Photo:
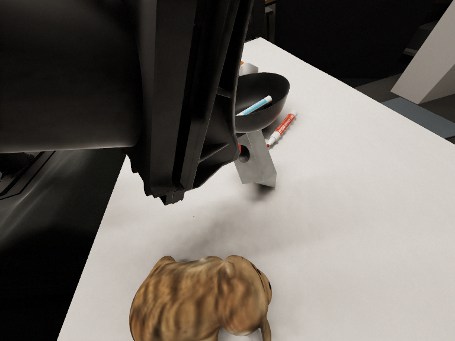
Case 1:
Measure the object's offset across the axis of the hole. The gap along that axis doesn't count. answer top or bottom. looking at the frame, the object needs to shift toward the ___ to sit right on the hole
bottom
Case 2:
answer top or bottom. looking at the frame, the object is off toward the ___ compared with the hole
top
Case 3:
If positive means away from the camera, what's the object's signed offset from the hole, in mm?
-13.5 mm
